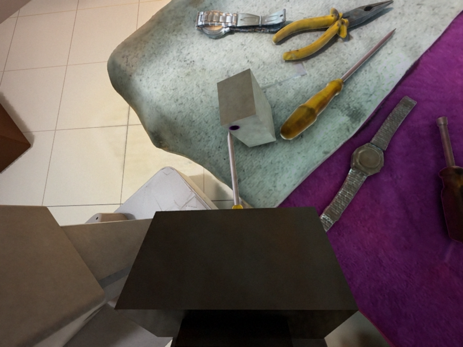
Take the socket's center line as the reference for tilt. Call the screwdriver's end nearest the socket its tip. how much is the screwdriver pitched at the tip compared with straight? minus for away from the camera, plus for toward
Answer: +7°
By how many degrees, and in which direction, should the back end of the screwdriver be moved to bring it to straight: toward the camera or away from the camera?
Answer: 7°, toward the camera
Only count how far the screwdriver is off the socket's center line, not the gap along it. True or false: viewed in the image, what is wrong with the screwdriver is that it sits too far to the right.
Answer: False
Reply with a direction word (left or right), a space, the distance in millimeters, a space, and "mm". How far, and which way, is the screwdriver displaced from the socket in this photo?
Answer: left 5.2 mm
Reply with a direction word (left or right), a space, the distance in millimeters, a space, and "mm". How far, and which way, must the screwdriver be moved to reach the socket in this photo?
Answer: right 5.2 mm
